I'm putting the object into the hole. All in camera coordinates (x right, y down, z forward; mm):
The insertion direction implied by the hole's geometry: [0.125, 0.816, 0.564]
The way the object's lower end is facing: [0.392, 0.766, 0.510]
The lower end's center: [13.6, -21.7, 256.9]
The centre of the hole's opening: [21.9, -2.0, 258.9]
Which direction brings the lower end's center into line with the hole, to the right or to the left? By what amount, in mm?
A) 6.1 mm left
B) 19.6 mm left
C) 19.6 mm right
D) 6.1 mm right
D
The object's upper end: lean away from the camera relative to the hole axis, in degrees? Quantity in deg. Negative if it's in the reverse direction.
1
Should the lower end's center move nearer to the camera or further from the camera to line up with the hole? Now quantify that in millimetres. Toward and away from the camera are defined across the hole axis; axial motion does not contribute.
Nearer, 9.6 mm
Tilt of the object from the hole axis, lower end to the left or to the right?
Right
